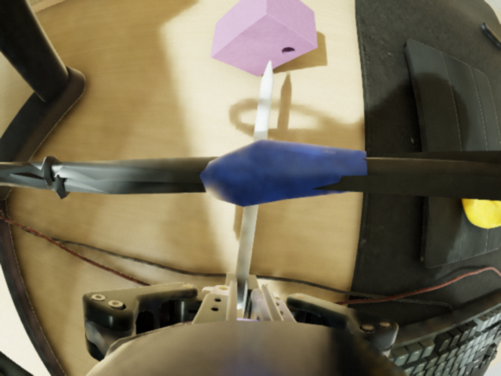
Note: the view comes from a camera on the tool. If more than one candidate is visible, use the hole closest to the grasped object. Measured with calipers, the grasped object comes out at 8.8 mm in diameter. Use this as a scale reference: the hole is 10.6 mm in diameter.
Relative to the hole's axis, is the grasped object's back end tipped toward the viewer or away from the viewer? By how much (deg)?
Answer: away, 1°
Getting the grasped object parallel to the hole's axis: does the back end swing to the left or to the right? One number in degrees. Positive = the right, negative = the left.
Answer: +4
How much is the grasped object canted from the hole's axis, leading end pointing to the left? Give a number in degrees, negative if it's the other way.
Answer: -4
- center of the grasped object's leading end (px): (270, 61)
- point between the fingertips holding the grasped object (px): (239, 288)
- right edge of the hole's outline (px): (295, 51)
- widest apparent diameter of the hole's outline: 14 px
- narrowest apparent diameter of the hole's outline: 8 px
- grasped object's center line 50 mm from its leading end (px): (262, 123)
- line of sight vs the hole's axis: 54°
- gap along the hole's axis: 10.2 mm
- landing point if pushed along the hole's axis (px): (270, 50)
